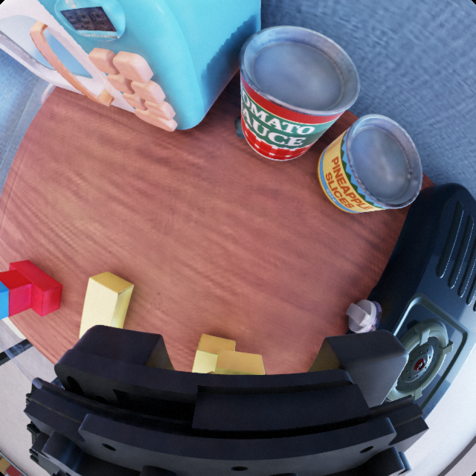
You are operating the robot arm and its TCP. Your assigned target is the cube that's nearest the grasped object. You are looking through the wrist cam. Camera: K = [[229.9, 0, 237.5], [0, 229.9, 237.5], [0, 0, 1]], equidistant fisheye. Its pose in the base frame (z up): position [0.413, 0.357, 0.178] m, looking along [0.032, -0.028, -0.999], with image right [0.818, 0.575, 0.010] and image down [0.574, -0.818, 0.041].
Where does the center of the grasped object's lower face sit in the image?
[236, 368]
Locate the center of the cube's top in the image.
[211, 369]
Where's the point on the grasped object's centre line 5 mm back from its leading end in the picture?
[236, 371]
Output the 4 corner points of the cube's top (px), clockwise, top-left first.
[196, 349], [235, 358], [226, 387], [190, 379]
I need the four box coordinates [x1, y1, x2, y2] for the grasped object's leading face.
[213, 348, 261, 386]
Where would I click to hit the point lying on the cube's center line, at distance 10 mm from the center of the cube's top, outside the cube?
[210, 377]
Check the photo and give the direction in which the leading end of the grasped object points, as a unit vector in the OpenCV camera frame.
[0.00, 0.06, 1.00]
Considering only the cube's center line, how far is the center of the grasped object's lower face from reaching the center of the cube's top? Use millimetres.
5.3 mm
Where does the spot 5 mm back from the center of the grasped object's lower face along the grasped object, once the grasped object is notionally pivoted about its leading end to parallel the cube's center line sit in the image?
[236, 372]
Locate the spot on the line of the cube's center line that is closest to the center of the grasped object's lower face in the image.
[211, 373]
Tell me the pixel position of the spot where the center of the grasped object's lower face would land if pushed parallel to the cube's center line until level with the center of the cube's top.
[236, 364]
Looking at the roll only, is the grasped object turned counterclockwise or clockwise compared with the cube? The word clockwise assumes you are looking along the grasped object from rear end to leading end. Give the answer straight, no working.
Counterclockwise
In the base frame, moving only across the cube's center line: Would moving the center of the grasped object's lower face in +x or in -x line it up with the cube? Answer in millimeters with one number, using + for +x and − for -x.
-12.2
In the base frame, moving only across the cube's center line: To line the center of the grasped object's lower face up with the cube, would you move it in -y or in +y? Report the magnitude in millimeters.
-y, 15.0 mm
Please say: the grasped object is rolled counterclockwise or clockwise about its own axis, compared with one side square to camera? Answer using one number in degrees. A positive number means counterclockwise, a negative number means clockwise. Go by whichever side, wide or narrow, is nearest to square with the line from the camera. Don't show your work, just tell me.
-9
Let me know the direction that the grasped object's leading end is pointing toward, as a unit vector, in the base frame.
[0.06, -0.08, -0.99]
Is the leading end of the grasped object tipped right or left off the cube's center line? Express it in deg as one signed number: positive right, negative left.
+1
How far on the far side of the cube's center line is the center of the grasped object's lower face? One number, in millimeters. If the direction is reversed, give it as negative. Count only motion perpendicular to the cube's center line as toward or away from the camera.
-6.8
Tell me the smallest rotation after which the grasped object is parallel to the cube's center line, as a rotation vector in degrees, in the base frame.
[4, 4, 0]
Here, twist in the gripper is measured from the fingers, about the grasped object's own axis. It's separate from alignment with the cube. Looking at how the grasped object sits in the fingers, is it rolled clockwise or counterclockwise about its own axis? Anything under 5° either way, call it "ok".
Clockwise
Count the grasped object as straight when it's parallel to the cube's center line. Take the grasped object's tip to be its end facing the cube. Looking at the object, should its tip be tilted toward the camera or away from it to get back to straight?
toward
